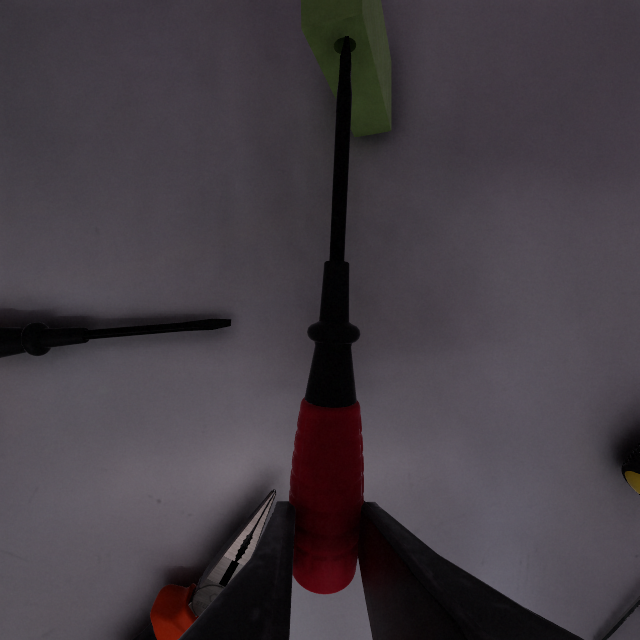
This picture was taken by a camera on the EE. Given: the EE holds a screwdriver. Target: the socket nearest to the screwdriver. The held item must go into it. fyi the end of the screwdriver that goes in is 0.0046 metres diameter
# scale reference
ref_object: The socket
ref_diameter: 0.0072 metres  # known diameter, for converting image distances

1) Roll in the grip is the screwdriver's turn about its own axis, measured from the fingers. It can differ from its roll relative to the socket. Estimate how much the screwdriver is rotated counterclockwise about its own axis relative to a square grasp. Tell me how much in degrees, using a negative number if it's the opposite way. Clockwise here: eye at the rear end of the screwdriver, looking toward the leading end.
+12
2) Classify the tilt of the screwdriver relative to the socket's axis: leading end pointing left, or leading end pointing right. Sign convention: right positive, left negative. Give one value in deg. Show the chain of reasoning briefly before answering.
Leading end at [346, 37]
50 mm back along its center line: [339, 209]
If it were straight, that would be at [348, 210]
The difference has a component of 9.3 px left
At about 3.29 px/mm, that's 9.3 / 3.29 = 2.8 mm
Its rear end leans asin(2.8 / 50) = 3° that way, so its leading end points right
So: +3
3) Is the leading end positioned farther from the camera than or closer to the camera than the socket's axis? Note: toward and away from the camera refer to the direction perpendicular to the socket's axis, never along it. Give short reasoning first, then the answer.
Leading end at [346, 37], socket at [344, 45]
Gap along the axis ≈ 2.5 mm
Pushed straight in, it lands at [346, 28]
Its miss has a component of 17.4 px closer to the camera
Scale that way ≈ 2.55 px/mm
Offset = 17.4 / 2.55 = 6.8 mm
So: Closer
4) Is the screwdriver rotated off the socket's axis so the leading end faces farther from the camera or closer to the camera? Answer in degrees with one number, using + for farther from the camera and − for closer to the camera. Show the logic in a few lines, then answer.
If it were straight, the screwdriver would be seen about 54° from end-on
It's seen about 52° from end-on
Its rear end leans 54 - 52 = 2° closer to the camera, so its leading end points farther from the camera
So: +2
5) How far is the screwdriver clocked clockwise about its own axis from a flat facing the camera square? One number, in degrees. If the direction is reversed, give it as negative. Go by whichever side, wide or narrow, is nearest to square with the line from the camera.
-5
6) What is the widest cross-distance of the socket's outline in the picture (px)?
23
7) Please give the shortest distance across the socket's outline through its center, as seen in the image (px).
17
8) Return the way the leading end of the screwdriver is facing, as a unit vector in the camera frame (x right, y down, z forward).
[0.04, -1.00, -0.05]
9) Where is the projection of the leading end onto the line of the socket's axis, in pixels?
[344, 54]
